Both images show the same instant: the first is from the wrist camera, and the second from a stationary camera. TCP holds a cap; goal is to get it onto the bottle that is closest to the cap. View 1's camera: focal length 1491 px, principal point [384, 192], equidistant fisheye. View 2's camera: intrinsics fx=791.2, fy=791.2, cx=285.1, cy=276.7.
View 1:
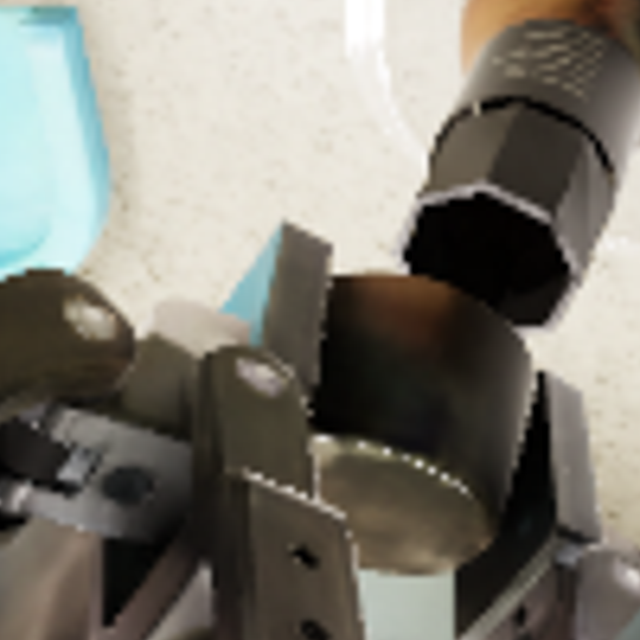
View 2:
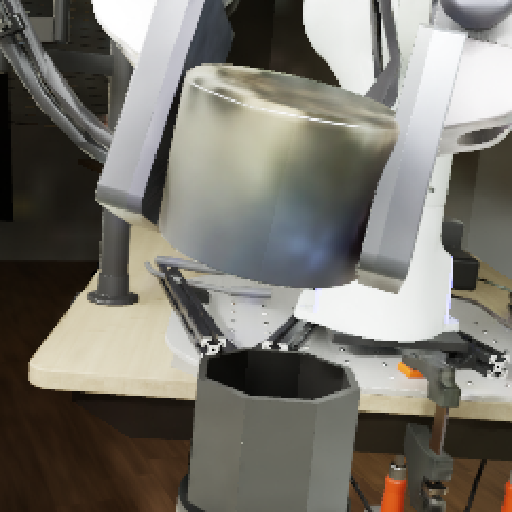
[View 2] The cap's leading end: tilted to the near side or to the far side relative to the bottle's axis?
Far side
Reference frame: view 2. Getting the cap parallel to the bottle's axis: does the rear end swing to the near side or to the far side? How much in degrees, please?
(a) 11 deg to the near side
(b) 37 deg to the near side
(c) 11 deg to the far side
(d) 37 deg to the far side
c
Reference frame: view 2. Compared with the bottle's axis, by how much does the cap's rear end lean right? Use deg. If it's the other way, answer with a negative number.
7
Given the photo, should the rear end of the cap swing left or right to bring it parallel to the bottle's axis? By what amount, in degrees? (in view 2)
Left, 7 deg
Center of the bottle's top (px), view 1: [485, 266]
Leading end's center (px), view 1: [411, 352]
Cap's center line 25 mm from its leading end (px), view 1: [358, 512]
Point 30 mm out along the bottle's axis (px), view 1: [424, 404]
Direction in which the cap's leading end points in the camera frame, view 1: [0.27, -0.72, 0.64]
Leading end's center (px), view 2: [262, 244]
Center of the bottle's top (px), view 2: [277, 372]
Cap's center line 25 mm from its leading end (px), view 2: [295, 89]
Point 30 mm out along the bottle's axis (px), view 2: [295, 193]
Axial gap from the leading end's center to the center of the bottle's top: 21 mm
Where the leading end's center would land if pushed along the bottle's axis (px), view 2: [251, 372]
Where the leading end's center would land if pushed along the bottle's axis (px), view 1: [455, 257]
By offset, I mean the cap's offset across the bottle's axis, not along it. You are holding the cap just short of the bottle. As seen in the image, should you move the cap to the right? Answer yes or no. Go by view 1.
Yes
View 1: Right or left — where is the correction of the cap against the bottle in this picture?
Right
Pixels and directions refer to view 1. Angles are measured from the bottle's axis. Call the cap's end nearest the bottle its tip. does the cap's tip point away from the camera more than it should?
no
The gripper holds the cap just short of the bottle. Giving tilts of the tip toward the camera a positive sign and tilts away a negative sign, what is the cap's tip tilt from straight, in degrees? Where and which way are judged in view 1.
+12°
